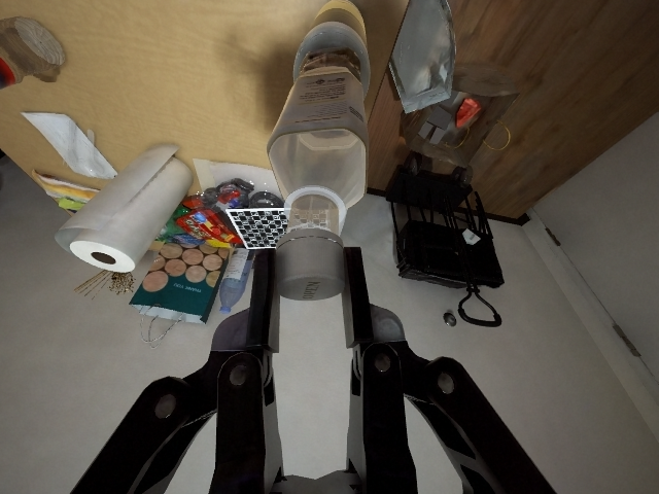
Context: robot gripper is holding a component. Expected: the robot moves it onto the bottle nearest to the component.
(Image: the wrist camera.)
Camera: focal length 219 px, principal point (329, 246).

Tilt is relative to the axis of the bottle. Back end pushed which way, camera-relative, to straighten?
Toward the camera.

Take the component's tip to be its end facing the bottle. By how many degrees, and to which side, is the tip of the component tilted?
7.2° to the left

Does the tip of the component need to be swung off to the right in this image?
Yes.

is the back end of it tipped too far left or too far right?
right
